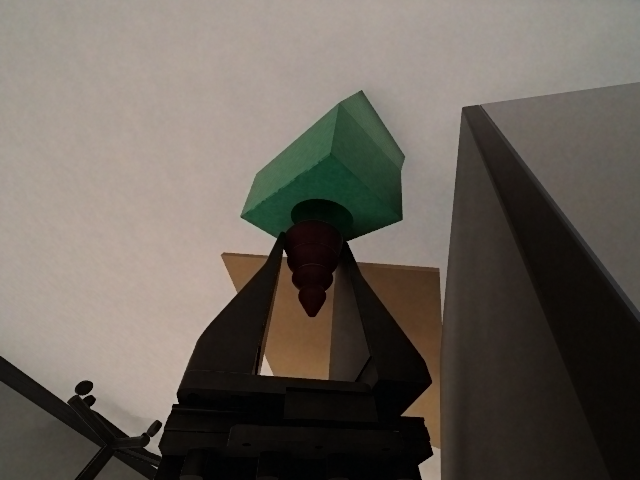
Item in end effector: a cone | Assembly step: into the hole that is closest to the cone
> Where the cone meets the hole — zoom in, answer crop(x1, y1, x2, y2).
crop(190, 140, 420, 370)
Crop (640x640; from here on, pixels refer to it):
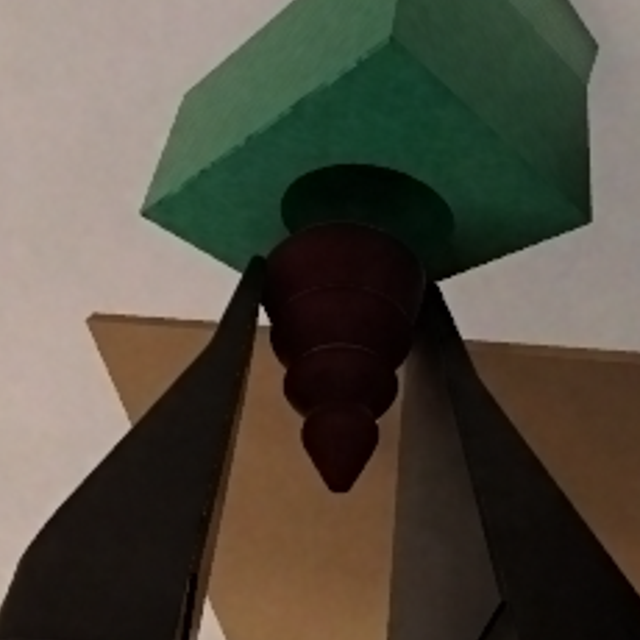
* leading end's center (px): (342, 267)
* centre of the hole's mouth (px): (367, 222)
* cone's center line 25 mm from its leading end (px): (341, 360)
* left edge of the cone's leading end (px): (273, 261)
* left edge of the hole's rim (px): (280, 207)
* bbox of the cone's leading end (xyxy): [273, 215, 411, 313]
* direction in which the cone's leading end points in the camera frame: [-0.01, -0.72, 0.70]
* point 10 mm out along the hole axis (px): (360, 263)
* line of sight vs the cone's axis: 45°
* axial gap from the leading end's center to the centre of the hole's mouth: 4 mm
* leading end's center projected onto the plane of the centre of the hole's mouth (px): (345, 250)
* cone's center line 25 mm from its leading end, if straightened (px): (323, 374)
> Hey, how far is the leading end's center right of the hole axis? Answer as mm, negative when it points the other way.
-3
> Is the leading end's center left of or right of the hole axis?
left
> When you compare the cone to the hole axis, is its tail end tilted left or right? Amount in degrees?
7° right
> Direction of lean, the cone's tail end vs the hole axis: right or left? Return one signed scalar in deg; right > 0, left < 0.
7
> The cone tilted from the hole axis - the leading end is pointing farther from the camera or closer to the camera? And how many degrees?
13° farther
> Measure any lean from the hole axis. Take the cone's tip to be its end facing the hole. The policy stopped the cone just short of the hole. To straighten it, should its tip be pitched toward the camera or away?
Its tip should be pitched toward the camera.
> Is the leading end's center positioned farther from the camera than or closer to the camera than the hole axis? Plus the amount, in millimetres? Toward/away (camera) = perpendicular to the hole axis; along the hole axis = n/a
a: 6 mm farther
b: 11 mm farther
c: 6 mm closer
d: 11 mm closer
b
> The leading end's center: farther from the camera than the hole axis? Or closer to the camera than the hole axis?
farther
